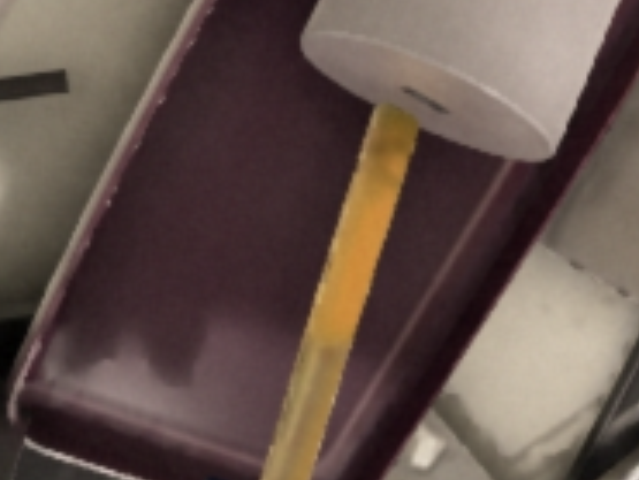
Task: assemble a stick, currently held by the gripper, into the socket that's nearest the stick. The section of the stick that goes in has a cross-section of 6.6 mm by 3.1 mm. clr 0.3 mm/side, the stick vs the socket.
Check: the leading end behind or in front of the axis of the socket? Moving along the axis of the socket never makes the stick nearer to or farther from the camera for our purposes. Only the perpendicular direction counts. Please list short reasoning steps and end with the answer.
Leading end at (398, 109), socket at (425, 100)
Gap along the axis ≈ 1.5 mm
Pushed straight in, it lands at (403, 100)
Its miss has a component of 9.1 px away from the viewer
Scale that way ≈ 1.6 px/mm
Offset = 9.1 / 1.6 = 5.7 mm
Final answer: behind

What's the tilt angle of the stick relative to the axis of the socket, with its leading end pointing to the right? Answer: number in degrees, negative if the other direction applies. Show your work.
Leading end at (398, 109)
50 mm back along its center line: (293, 450)
If it were straight, that would be at (254, 431)
The difference has a component of 43.2 px to the right
At about 7.23 px/mm, that's 43.2 / 7.23 = 6.0 mm
Its rear end leans asin(6.0 / 50) = 7° that way, so its leading end points to the left
Final answer: -7

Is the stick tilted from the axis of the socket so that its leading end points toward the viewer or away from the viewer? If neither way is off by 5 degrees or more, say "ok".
away

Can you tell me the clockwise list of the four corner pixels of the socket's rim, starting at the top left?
(398, 87), (412, 87), (453, 113), (438, 112)

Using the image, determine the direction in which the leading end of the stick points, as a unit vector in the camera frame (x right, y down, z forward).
[0.30, -0.95, -0.03]
